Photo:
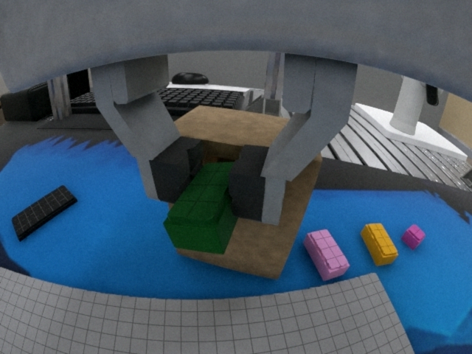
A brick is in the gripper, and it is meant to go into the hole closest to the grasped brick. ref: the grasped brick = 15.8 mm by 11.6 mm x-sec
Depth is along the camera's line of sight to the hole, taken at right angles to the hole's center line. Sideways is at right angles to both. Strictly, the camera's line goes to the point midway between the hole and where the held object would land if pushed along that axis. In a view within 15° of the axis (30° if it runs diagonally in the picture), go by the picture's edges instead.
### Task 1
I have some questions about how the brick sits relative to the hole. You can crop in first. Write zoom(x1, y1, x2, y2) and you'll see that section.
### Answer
zoom(160, 110, 310, 260)
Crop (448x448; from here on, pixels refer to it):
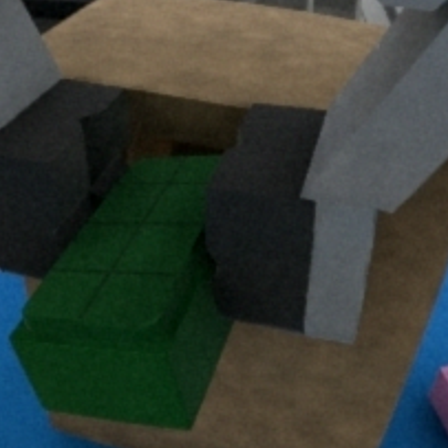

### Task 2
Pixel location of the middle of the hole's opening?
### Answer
(195, 194)

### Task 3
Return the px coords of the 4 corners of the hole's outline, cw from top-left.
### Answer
(126, 131), (272, 158), (260, 253), (127, 225)

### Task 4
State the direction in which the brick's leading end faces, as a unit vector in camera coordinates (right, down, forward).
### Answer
[0.26, -0.52, 0.81]

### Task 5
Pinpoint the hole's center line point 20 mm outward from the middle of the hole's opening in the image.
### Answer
(141, 291)

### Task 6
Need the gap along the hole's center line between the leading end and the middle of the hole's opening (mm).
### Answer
3.2 mm

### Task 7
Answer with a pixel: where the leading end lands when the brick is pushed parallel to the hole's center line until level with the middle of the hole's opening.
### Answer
(207, 178)

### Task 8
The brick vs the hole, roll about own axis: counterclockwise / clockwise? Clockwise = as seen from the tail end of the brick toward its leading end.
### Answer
Counterclockwise

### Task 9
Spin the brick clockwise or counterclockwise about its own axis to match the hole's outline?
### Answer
Clockwise

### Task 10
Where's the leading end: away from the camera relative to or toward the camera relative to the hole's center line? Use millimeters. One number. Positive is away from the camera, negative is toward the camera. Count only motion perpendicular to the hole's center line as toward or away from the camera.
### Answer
-3.1

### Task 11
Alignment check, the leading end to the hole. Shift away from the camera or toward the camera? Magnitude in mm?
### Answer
Away, 3.1 mm

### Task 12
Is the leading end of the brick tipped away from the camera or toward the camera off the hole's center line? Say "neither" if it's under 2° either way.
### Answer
neither

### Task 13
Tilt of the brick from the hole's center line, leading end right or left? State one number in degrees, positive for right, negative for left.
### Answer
1

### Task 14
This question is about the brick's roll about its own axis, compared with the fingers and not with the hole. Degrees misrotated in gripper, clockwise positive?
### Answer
-11°

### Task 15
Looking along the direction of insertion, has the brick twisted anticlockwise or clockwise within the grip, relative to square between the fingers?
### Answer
anticlockwise

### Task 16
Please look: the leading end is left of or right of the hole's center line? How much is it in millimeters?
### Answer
Right, 0.4 mm
